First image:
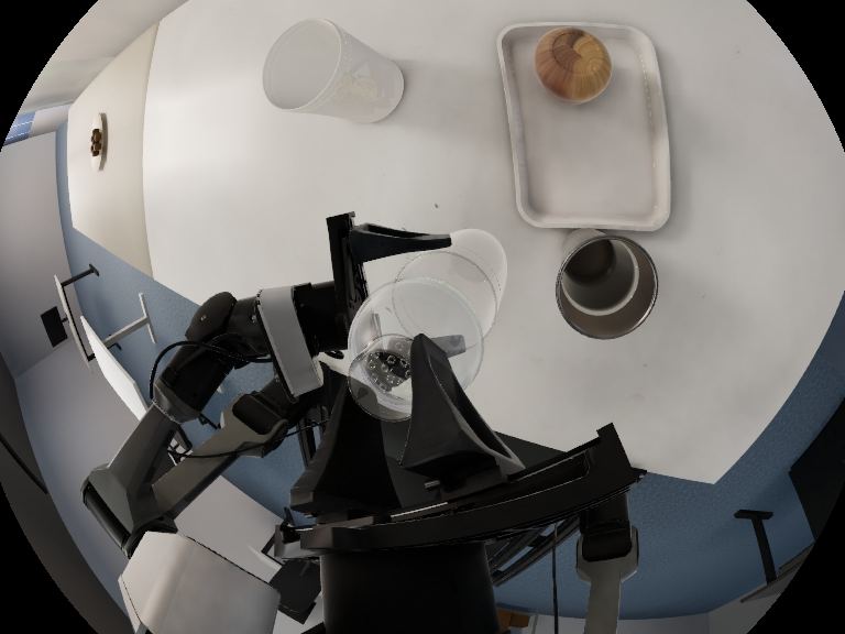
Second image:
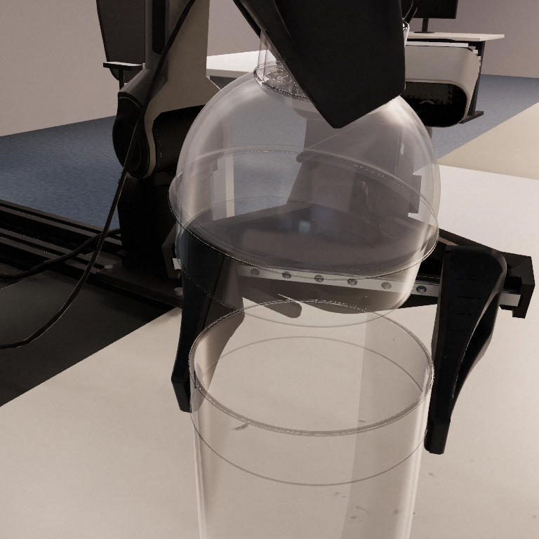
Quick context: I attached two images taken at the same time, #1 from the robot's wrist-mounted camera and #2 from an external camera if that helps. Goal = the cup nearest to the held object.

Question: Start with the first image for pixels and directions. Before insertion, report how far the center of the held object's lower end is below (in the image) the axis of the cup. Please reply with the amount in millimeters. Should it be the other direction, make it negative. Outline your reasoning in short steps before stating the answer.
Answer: Leading end at [422, 335], cup at [442, 304]
Gap along the axis ≈ 37.1 mm
Pushed straight in, it lands at [438, 313]
Its miss has a component of 8.9 px toward the bottom of the picture
Scale that way ≈ 1.16 px/mm
Offset = 8.9 / 1.16 = 7.7 mm
So: 7.7
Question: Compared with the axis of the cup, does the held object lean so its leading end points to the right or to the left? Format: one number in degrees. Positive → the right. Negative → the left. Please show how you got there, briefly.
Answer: Leading end at [422, 335]
50 mm back along its center line: [401, 365]
If it were straight, that would be at [393, 376]
The difference has a component of 7.5 px to the right
At about 1.7 px/mm, that's 7.5 / 1.7 = 4.4 mm
Its back end leans asin(4.4 / 50) = 5° that way, so its leading end points to the left
So: -5
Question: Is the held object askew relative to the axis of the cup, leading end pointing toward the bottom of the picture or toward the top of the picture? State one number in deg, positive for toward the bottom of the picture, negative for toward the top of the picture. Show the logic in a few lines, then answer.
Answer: Leading end at [422, 335]
50 mm back along its center line: [401, 365]
If it were straight, that would be at [393, 376]
The difference has a component of 12.2 px toward the top of the picture
At about 1.46 px/mm, that's 12.2 / 1.46 = 8.4 mm
Its back end leans asin(8.4 / 50) = 10° that way, so its leading end points toward the bottom of the picture
So: 10
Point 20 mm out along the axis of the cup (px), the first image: [434, 315]
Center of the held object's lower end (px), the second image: [295, 251]
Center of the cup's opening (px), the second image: [309, 354]
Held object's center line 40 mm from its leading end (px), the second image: [315, 140]
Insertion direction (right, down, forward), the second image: [-0.01, 0.91, 0.41]
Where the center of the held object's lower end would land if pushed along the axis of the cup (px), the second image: [293, 345]
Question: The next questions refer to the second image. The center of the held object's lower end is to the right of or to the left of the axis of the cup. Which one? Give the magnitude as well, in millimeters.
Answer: Left, 6.1 mm
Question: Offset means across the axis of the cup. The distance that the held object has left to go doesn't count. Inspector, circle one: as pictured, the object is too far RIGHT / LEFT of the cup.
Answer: Left
